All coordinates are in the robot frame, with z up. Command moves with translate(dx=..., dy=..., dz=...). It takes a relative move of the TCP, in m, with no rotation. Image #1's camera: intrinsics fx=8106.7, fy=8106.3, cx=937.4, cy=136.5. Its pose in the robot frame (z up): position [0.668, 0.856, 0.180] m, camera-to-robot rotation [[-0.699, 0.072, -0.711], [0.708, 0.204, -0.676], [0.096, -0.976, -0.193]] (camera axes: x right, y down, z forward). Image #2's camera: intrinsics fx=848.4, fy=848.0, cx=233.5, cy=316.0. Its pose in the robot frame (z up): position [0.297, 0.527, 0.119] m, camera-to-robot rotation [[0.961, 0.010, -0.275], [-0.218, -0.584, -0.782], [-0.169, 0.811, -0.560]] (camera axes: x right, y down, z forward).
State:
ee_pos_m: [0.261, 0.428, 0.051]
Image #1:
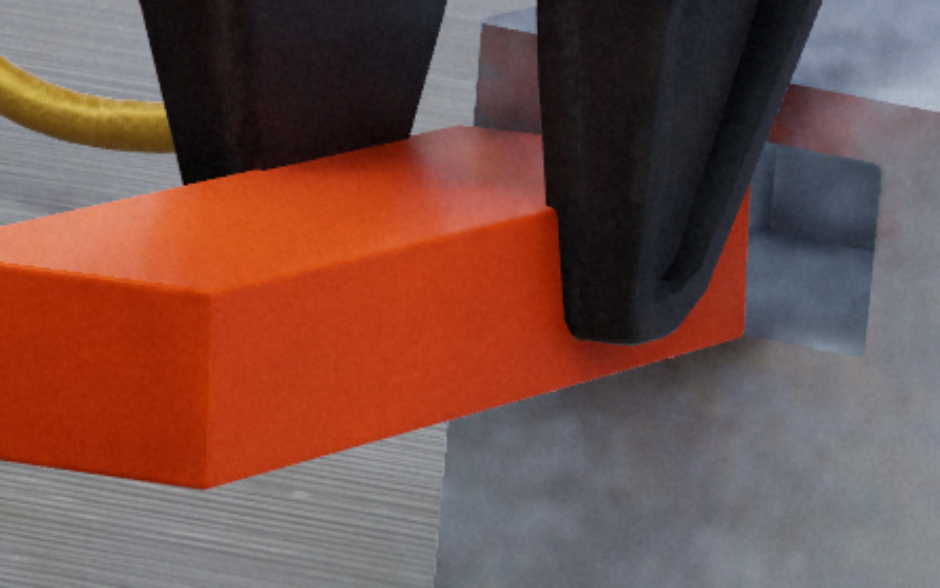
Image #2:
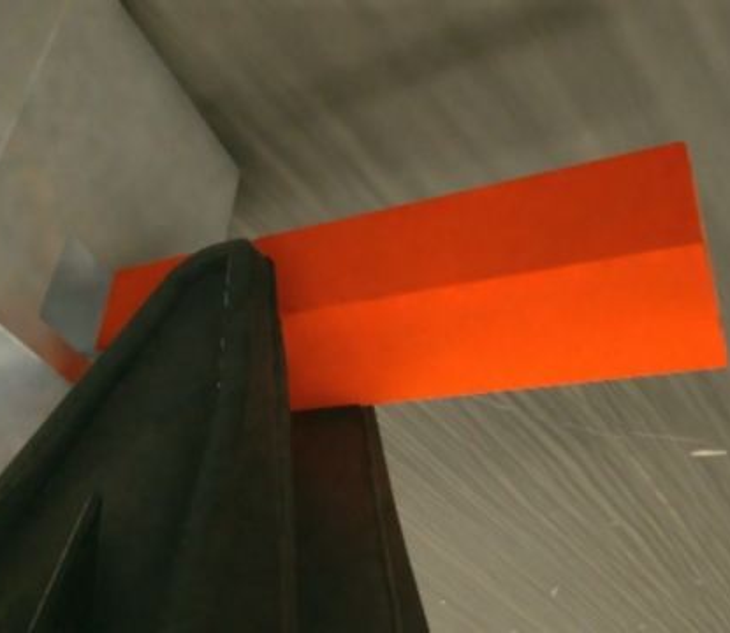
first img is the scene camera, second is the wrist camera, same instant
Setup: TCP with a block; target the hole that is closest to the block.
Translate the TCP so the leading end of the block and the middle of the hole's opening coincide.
translate(dx=-0.004, dy=0.008, dz=0.002)
